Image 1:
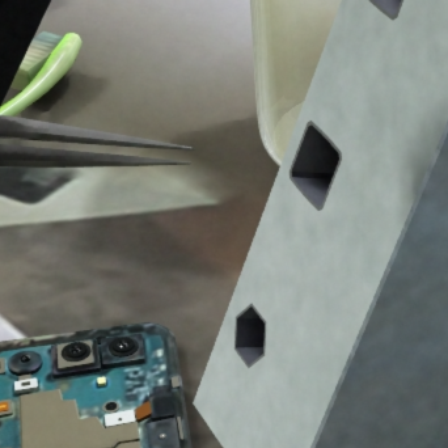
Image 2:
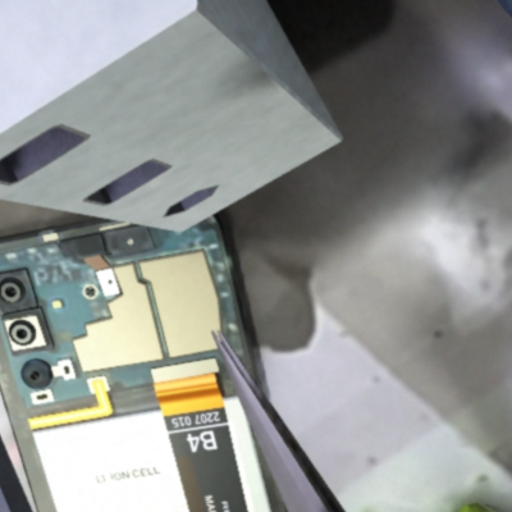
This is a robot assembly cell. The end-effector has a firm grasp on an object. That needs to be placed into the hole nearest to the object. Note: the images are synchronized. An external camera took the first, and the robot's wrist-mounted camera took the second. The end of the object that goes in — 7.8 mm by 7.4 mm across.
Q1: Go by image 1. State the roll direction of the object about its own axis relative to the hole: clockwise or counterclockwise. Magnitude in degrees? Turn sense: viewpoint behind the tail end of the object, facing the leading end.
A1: 5 degrees counterclockwise
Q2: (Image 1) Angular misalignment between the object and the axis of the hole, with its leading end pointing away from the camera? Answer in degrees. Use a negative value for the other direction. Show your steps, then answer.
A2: If it were straight, the object would be seen about 60° from end-on
It's seen about 57° from end-on
Its tail end leans 60 - 57 = 3° toward the camera, so its leading end points away from the camera
Answer: 3
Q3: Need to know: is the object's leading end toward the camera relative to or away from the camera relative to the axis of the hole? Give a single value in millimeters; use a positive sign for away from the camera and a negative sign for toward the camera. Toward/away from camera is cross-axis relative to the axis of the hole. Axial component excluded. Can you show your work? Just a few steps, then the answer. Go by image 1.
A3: Image 1: leading end at (192, 156), hole at (314, 165)
Image 2: leading end at (214, 330), hole at (128, 183)
Let g be the gap along the axis, d the offset away from image 1's camera, and s the offset downward in image 1
s ≈ -0.3 mm
In image 1 it looks 23.7 mm out along the axis: 0.82 g + 0.57 d = 23.7
In image 2 it looks 1.7 mm across the axis (right is positive): -0.74 d + 0.67 s = 1.7
Solving: g = 30.7 mm, d = -2.6 mm
Answer: -2.6
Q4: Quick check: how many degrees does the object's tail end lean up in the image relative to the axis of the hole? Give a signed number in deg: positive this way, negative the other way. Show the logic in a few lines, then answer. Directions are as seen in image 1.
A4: Leading end at (192, 156)
30 mm back along its center line: (52, 145)
If it were straight, that would be at (49, 147)
The difference has a component of 2.0 px up in the image
At about 5.55 px/mm, that's 2.0 / 5.55 = 0.4 mm
Its tail end leans asin(0.4 / 30) = 1° that way, so its leading end points down in the image
Answer: 1
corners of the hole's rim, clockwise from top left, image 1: (309, 121), (341, 154), (319, 209), (289, 175)
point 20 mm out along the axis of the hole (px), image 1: (232, 160)
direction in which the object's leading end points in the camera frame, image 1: [0.77, 0.00, 0.63]
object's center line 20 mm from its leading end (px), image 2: (271, 433)
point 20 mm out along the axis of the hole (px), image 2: (178, 281)
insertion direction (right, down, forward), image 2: [-0.44, -0.88, 0.17]
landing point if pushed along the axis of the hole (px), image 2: (135, 176)
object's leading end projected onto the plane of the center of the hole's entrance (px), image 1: (322, 164)
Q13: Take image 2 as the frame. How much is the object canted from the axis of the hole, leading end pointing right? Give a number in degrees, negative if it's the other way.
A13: -1
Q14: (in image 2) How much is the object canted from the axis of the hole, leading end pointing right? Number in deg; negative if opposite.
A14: -1
